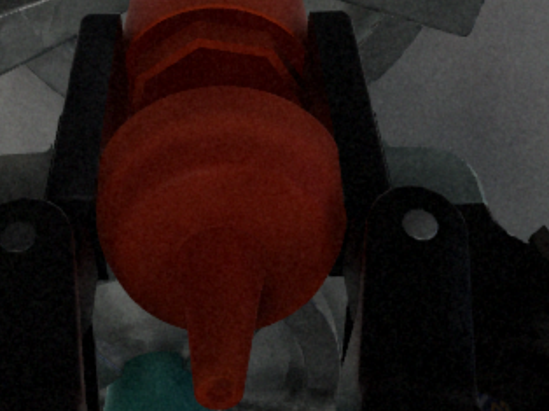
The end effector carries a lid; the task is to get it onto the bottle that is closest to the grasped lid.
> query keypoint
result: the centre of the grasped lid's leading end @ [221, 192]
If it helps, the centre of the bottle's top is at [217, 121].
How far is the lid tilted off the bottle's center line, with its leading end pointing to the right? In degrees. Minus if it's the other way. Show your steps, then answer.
Leading end at [221, 192]
30 mm back along its center line: [230, 369]
If it were straight, that would be at [234, 370]
The difference has a component of 4.7 px to the left
At about 9.57 px/mm, that's 4.7 / 9.57 = 0.5 mm
Its rear end leans asin(0.5 / 30) = 1° that way, so its leading end points to the right
Answer: 1

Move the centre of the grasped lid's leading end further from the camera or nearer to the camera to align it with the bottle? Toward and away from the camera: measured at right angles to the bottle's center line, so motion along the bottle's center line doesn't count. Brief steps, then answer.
Leading end at [221, 192], bottle at [217, 121]
Gap along the axis ≈ 14.6 mm
Pushed straight on, it lands at [217, 135]
Its miss has a component of 14.4 px further from the camera
Scale that way ≈ 5.39 px/mm
Offset = 14.4 / 5.39 = 2.7 mm
Answer: Nearer

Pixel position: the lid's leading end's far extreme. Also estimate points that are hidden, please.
[228, 287]
